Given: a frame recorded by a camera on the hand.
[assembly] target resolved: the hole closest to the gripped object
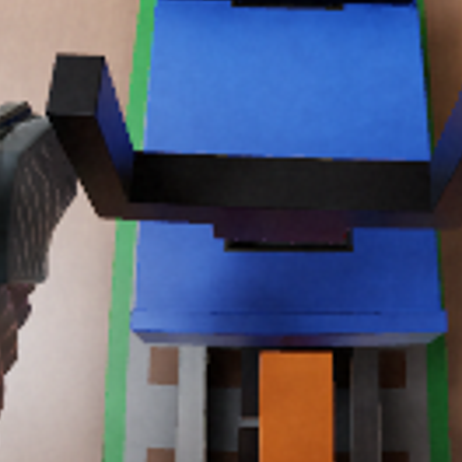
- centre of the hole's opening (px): (288, 221)
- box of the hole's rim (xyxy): [229, 195, 347, 246]
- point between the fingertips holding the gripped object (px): (284, 164)
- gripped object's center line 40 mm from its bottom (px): (287, 104)
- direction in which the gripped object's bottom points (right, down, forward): [-0.08, 0.52, 0.85]
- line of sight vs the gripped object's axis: 20 deg
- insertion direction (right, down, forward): [-0.09, 0.47, 0.88]
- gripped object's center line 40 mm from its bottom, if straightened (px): (289, 124)
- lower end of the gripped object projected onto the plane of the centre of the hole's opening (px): (275, 255)
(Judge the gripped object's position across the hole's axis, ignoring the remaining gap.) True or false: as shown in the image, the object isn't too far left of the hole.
False
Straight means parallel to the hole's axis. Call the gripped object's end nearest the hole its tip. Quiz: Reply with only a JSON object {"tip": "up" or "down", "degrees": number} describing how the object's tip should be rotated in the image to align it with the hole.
{"tip": "up", "degrees": 4}
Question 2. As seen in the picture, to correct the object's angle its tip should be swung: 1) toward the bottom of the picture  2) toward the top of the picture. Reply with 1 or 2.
2
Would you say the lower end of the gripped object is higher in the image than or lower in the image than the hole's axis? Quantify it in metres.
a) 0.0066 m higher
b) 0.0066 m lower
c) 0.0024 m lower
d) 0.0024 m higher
b
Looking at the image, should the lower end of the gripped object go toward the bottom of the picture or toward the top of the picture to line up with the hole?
up
